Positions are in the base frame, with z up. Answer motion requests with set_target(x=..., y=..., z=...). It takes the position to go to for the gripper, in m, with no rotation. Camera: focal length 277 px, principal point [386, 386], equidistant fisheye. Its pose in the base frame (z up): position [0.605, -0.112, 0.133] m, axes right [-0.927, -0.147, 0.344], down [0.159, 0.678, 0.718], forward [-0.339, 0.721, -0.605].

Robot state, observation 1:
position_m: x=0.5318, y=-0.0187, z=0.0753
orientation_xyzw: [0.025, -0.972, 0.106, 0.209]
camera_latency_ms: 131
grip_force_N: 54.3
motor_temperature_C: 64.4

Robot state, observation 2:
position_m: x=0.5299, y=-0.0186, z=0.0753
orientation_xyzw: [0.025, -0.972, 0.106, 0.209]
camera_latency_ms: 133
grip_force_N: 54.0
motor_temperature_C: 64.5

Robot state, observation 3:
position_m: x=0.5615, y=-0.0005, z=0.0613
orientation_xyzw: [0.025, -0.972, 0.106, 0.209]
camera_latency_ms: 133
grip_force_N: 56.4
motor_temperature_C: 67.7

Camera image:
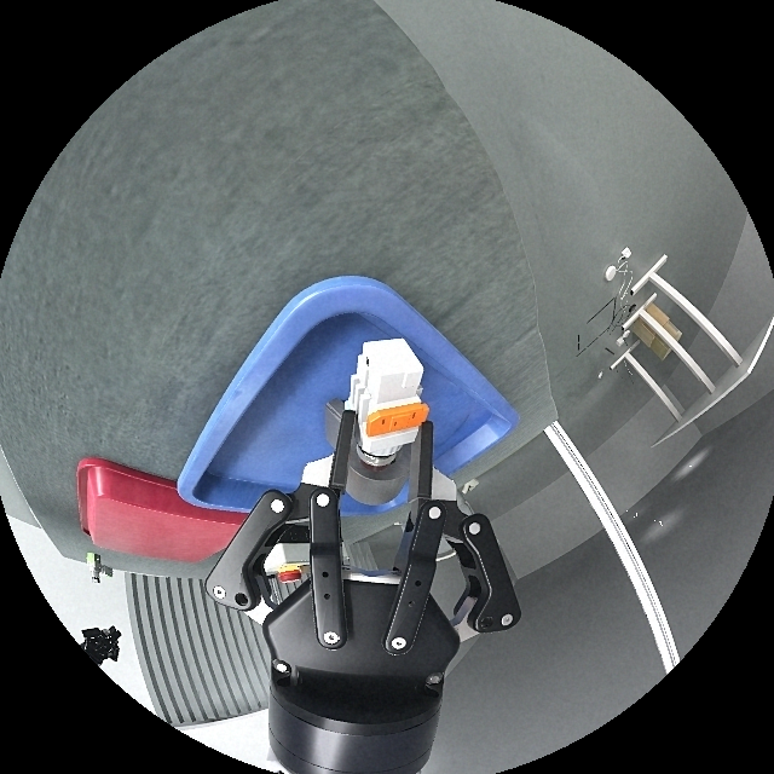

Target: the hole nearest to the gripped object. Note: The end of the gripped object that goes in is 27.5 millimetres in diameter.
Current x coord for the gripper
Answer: 0.5615

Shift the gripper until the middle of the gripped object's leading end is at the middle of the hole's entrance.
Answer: set_target(x=0.5548, y=0.0012, z=0.0535)

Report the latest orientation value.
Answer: [0.025, -0.972, 0.106, 0.209]

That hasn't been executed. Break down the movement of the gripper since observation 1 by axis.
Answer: x=0.0297, y=0.0182, z=-0.0140

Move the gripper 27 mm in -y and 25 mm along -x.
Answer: set_target(x=0.5365, y=-0.0275, z=0.0613)
